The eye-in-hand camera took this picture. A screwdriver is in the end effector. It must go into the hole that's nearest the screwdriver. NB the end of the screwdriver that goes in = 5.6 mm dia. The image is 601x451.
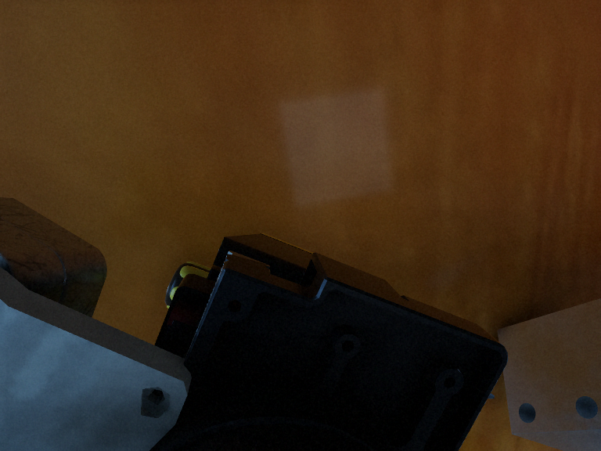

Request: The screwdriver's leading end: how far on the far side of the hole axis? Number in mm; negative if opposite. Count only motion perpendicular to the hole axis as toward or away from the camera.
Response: -2
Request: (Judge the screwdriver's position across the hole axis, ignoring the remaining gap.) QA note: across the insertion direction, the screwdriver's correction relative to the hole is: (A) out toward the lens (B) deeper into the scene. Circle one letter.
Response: B
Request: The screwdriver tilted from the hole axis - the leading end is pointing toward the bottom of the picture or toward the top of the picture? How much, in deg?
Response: 0°
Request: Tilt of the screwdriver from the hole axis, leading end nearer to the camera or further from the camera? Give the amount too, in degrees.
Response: 7° nearer
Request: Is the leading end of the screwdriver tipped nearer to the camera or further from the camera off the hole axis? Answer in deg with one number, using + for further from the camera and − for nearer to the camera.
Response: -7
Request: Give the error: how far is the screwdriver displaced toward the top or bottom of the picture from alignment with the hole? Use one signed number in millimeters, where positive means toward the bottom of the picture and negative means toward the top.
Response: -2 mm
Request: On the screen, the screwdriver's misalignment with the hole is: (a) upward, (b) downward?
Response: (a) upward
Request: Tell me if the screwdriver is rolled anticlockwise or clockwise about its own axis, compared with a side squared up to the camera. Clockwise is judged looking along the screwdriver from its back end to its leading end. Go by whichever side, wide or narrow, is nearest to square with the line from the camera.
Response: anticlockwise
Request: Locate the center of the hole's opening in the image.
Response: [527, 412]
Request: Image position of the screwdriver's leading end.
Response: [493, 397]
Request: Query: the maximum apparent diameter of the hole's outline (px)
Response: 20
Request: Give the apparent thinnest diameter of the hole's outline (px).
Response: 17
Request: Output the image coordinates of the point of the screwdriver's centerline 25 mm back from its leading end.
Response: [450, 382]
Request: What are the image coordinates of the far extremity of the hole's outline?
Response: [518, 409]
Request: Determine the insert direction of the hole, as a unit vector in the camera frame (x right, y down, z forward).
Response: [0.88, 0.39, 0.27]
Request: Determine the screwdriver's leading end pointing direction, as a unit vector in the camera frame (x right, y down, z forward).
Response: [0.92, 0.37, 0.16]
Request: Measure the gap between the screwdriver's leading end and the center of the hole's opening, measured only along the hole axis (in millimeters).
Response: 26
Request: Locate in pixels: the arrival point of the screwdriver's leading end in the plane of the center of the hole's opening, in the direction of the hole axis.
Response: [530, 410]
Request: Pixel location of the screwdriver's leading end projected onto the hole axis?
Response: [490, 400]
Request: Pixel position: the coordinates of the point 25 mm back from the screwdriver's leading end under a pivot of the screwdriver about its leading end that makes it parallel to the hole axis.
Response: [455, 383]
